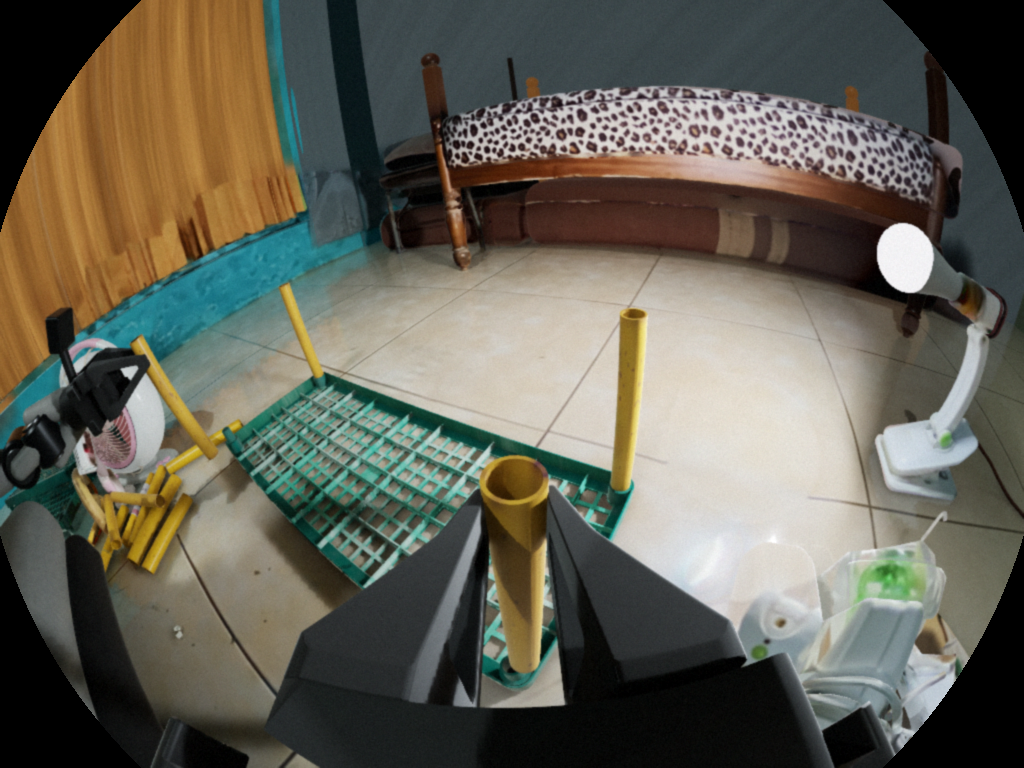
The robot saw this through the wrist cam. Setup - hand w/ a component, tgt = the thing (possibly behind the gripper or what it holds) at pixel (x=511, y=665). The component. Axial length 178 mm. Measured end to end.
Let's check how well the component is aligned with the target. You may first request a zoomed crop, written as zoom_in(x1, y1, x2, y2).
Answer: zoom_in(470, 590, 570, 690)
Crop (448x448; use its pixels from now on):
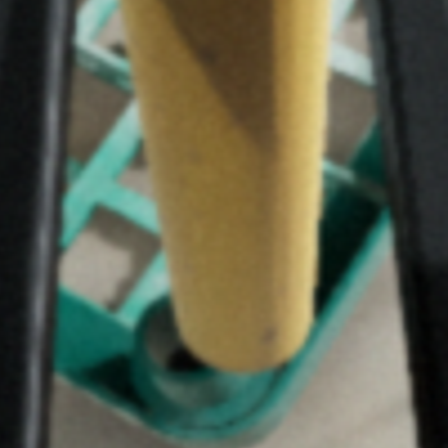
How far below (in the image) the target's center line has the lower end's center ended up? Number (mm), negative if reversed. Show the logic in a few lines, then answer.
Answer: Lower end at (244, 314), target at (185, 336)
Gap along the axis ≈ 4.3 mm
Pushed straight on, it lands at (247, 320)
Its miss has a component of 14.1 px up in the image
Scale that way ≈ 6.03 px/mm
Offset = 14.1 / 6.03 = 2.3 mm
Answer: -2.3
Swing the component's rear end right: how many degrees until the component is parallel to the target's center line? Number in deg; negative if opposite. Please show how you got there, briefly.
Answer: Lower end at (244, 314)
50 mm back along its center line: (237, 208)
If it were straight, that would be at (205, 231)
The difference has a component of 32.9 px right
At about 8.28 px/mm, that's 32.9 / 8.28 = 4.0 mm
Its rear end leans asin(4.0 / 50) = 5° that way, so its lower end points left
Answer: -5
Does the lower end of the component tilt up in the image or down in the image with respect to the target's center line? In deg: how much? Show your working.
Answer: Lower end at (244, 314)
50 mm back along its center line: (237, 208)
If it were straight, that would be at (205, 231)
The difference has a component of 22.4 px up in the image
At about 7.38 px/mm, that's 22.4 / 7.38 = 3.0 mm
Its rear end leans asin(3.0 / 50) = 3° that way, so its lower end points down in the image
Answer: 3° down
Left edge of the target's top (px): (132, 337)
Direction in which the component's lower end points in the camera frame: [0.04, 0.86, 0.51]
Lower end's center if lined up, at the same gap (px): (181, 331)
